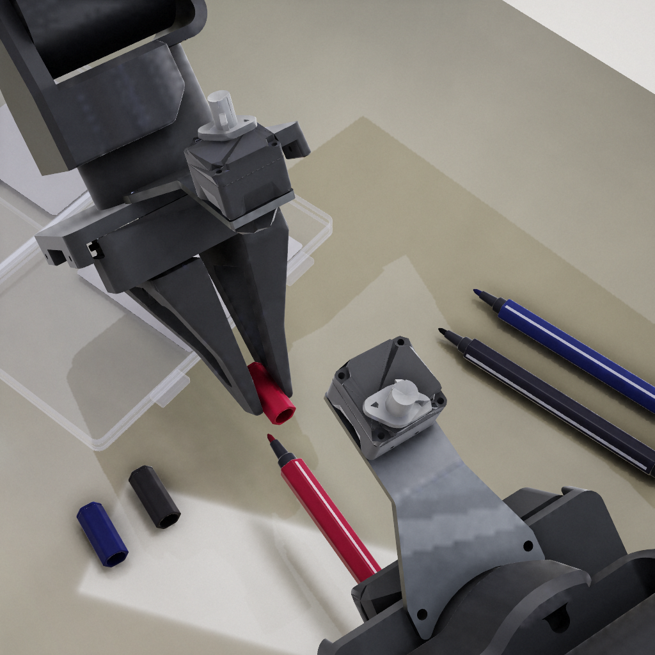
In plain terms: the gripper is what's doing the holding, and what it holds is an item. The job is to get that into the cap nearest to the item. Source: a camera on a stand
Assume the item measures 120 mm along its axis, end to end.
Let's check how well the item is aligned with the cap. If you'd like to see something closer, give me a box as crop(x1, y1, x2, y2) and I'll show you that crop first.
crop(180, 380, 310, 510)
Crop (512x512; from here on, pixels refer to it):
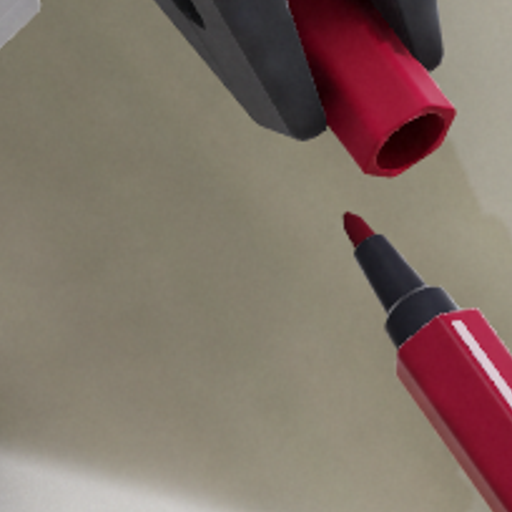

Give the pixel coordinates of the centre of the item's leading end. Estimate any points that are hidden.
(344, 212)

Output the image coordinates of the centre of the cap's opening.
(410, 142)

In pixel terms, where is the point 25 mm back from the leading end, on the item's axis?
(475, 396)

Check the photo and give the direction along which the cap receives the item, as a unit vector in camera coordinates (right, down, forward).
[-0.56, -0.69, 0.46]

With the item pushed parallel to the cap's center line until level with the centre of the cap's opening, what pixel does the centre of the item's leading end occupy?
(337, 202)

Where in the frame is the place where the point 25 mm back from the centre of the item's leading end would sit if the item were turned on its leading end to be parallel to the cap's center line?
(478, 393)

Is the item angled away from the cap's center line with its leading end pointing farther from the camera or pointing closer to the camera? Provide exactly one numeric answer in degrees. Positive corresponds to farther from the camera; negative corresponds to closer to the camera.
-0.6

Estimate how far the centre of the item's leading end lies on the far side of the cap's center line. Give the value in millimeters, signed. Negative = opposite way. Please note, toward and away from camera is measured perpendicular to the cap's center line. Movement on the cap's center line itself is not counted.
0.8

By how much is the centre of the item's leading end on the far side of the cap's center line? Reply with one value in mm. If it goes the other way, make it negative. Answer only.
0.8

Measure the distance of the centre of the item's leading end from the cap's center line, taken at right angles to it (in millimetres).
9.7 mm
